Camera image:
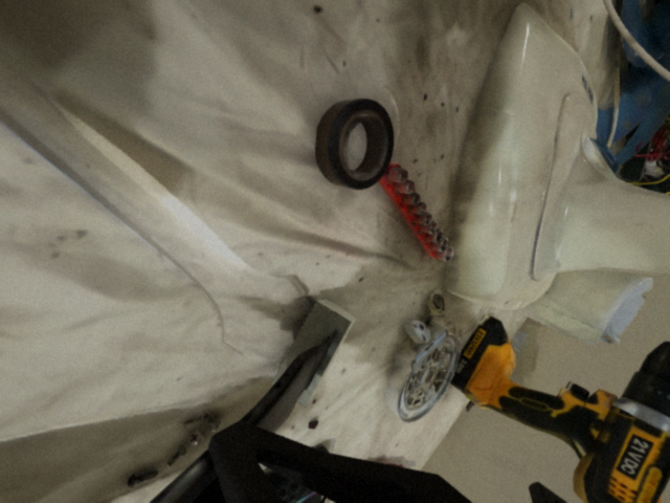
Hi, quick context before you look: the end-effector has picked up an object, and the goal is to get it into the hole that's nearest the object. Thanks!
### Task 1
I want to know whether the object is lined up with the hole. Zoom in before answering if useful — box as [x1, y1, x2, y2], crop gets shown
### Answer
[180, 273, 410, 503]
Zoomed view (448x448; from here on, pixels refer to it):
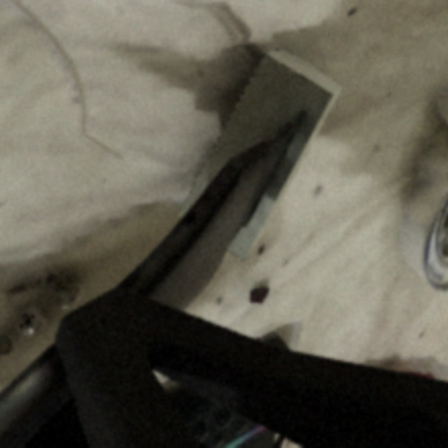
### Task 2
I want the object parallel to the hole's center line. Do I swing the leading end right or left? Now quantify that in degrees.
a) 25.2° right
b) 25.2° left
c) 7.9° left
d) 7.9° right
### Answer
c
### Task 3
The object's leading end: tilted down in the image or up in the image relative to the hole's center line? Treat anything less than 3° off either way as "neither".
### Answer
up
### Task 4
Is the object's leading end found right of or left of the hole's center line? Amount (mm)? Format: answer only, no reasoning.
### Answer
right, 0.7 mm
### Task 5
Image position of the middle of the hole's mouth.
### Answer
(271, 167)
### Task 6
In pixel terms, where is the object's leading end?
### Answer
(267, 173)
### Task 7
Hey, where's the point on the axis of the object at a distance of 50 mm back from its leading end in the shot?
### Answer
(189, 249)
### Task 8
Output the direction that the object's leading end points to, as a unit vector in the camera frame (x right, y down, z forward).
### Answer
[0.33, -0.02, 0.94]
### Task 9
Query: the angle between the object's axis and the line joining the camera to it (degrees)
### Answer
31.2°
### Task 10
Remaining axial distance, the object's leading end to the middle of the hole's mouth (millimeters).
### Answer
8.0 mm
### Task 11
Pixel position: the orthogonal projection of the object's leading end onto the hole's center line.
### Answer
(265, 172)
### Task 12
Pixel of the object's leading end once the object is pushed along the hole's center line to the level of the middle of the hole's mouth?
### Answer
(273, 167)
